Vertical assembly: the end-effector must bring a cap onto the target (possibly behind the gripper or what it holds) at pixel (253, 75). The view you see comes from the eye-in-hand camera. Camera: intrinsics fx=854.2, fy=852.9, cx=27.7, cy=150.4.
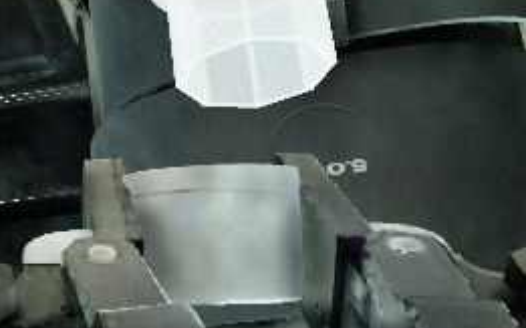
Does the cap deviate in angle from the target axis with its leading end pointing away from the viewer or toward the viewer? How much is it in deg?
toward, 14°
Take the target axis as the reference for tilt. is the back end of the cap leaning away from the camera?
yes
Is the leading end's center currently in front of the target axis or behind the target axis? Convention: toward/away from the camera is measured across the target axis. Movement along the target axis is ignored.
behind
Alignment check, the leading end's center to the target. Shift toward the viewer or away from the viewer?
toward
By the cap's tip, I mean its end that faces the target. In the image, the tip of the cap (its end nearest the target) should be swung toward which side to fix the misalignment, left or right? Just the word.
left
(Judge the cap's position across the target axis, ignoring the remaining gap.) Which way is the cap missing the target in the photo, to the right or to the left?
It's missing it to the left.
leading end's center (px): (207, 173)
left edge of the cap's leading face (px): (120, 179)
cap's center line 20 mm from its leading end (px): (215, 283)
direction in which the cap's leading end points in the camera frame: [-0.03, -0.99, 0.16]
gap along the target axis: 11.0 mm
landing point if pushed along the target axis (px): (200, 120)
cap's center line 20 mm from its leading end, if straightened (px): (221, 279)
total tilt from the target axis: 15°
